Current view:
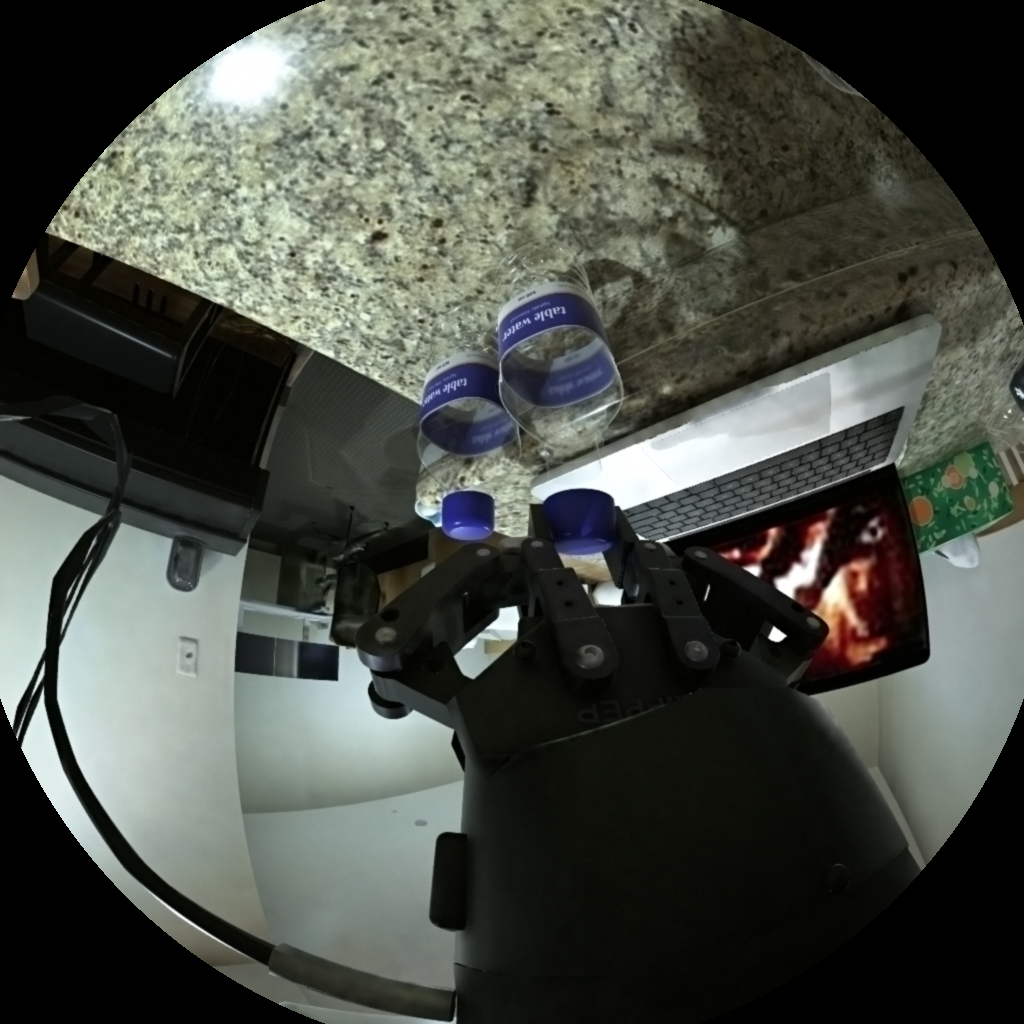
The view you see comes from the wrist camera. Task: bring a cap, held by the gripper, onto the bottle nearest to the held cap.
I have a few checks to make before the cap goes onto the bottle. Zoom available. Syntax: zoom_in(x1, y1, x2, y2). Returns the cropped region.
zoom_in(510, 410, 670, 570)
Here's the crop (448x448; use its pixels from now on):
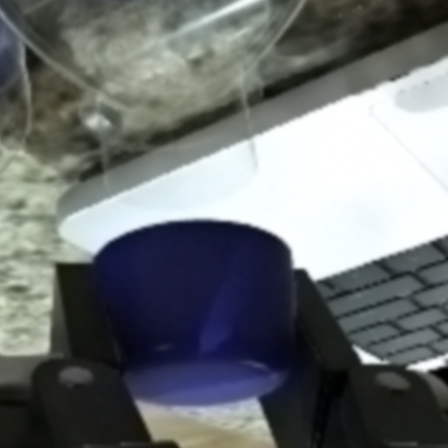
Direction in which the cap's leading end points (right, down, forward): [0.03, -0.92, 0.38]

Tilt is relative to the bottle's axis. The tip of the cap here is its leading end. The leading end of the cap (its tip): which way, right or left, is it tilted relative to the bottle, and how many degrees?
Right, 4°

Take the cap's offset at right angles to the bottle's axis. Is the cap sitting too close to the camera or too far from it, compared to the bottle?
Too close
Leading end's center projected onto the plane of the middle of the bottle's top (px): (180, 169)
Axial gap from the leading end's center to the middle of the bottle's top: 16.4 mm
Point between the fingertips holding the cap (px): (178, 319)
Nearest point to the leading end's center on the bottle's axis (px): (193, 267)
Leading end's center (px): (192, 262)
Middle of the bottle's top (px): (181, 175)
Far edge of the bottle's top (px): (185, 209)
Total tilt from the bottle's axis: 4 degrees
